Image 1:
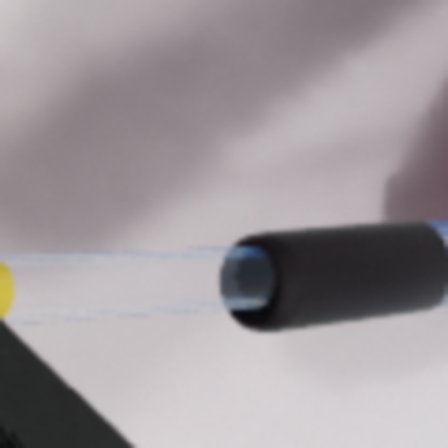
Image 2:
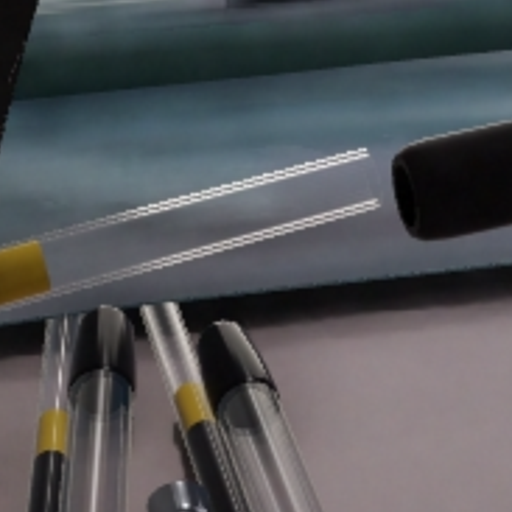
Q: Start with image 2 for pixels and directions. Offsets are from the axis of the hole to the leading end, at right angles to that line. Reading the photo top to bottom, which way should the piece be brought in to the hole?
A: Toward the bottom

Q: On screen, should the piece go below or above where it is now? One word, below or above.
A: below

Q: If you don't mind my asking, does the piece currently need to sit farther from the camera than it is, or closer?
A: closer
